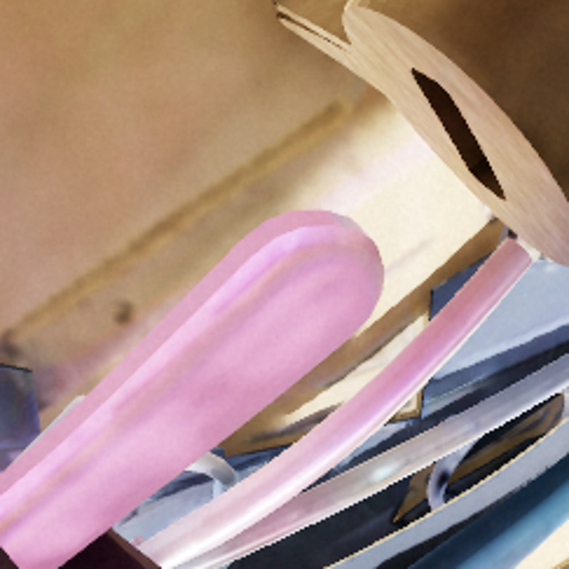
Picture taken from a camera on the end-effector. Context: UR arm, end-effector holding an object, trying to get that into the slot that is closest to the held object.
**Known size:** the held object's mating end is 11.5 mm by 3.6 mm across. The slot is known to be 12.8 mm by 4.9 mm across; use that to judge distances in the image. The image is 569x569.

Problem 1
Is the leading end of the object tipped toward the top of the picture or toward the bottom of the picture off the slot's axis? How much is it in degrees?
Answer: 0.7° down
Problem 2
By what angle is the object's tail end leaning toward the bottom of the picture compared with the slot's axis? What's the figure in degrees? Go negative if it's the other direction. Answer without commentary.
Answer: -0.7
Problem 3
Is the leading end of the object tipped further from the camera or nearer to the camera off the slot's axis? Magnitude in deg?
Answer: 0.6° nearer
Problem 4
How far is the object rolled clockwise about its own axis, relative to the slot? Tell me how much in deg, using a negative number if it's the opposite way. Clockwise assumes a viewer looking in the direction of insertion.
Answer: -1.5
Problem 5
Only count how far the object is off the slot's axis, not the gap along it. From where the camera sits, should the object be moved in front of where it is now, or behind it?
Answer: behind
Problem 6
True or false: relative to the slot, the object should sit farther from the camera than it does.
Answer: True
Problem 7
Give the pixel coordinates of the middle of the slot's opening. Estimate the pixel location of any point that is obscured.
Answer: [462, 138]
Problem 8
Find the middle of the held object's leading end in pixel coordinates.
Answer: [369, 234]
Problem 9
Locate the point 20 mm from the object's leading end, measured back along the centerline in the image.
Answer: [146, 431]
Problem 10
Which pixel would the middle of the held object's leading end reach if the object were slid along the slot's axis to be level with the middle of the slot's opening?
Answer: [473, 135]
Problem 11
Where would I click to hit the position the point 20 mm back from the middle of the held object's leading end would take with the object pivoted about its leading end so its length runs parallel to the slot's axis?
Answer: [147, 434]
